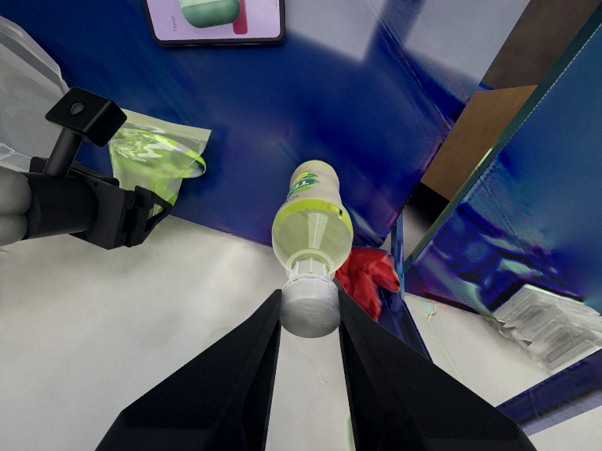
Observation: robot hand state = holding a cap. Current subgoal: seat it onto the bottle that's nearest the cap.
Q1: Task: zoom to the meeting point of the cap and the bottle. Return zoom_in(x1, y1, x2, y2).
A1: zoom_in(250, 230, 350, 330)
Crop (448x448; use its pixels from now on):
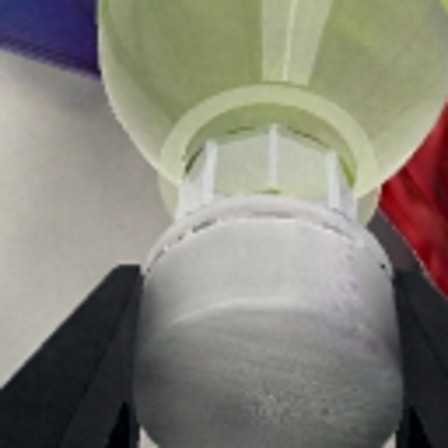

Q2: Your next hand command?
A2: Move the cap 1.9 mm to the far side. Then slide it straight on.
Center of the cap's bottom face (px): (267, 291)
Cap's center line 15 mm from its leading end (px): (266, 397)
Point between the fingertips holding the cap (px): (266, 308)
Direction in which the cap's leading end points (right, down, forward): [0.05, -0.48, 0.88]
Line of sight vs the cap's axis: 47°
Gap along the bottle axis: 8.1 mm
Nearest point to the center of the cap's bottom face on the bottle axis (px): (265, 301)
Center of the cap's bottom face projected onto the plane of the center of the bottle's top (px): (268, 243)
